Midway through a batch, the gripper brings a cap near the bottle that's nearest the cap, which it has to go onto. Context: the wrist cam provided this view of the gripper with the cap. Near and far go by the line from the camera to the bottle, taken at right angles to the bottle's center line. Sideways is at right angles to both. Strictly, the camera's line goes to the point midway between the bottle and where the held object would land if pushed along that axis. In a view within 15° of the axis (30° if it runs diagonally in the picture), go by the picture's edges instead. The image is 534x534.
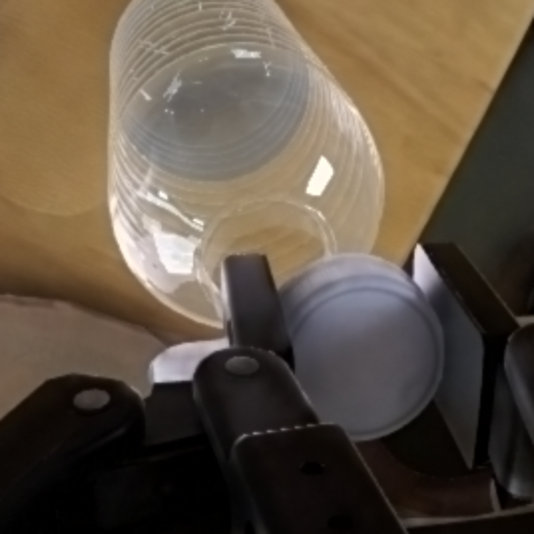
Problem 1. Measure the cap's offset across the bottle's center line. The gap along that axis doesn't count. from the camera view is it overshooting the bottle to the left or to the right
to the right
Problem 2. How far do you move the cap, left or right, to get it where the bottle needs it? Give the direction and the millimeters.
8 mm left
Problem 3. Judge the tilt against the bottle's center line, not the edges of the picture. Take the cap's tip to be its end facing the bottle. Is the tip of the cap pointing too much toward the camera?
No
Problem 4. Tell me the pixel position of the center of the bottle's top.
(267, 263)
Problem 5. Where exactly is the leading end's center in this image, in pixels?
(346, 338)
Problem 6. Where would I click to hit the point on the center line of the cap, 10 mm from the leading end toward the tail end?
(358, 359)
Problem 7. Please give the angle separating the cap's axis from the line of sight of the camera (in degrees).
22
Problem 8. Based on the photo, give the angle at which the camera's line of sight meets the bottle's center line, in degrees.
26
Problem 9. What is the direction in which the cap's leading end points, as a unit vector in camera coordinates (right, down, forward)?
[-0.01, -0.15, 0.99]
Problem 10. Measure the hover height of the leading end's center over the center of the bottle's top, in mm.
36
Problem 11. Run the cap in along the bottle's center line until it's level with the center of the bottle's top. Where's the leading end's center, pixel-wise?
(309, 249)
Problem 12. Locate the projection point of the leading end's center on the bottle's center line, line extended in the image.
(296, 354)
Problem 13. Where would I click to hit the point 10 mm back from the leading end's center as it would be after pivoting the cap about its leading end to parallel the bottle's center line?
(359, 369)
